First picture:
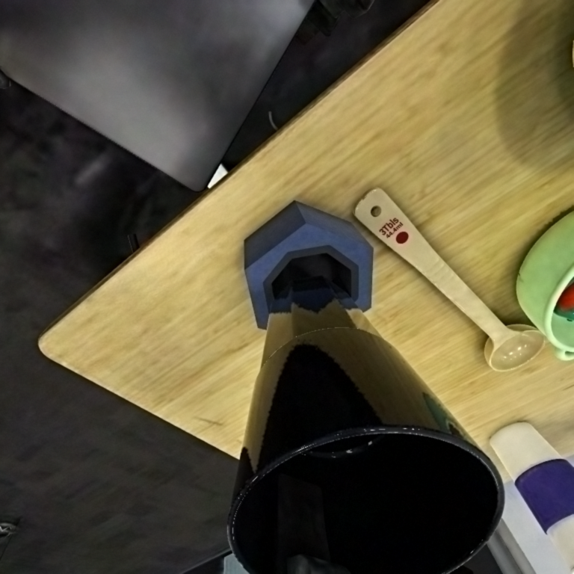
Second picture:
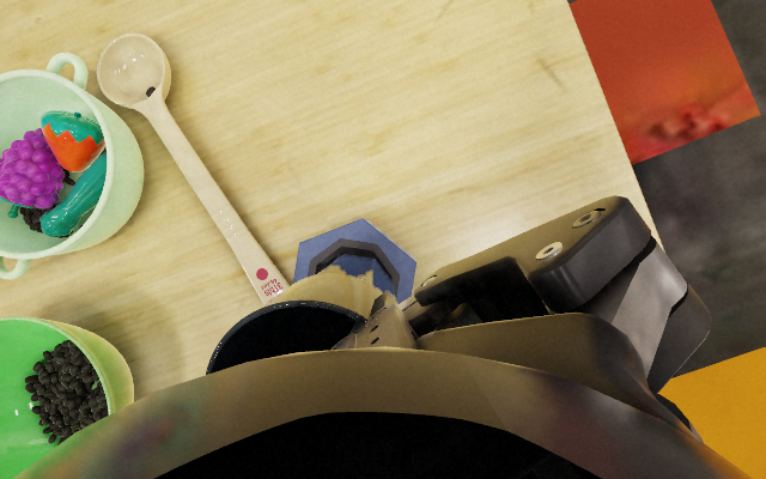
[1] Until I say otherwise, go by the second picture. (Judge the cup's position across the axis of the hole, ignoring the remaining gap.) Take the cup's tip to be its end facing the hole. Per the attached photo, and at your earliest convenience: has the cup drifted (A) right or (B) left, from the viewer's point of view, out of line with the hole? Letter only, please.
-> A
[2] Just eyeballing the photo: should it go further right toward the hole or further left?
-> It should go further left.
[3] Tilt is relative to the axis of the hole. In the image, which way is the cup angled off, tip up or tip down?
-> Tip up
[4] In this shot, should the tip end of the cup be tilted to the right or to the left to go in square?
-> It should be tilted to the right.
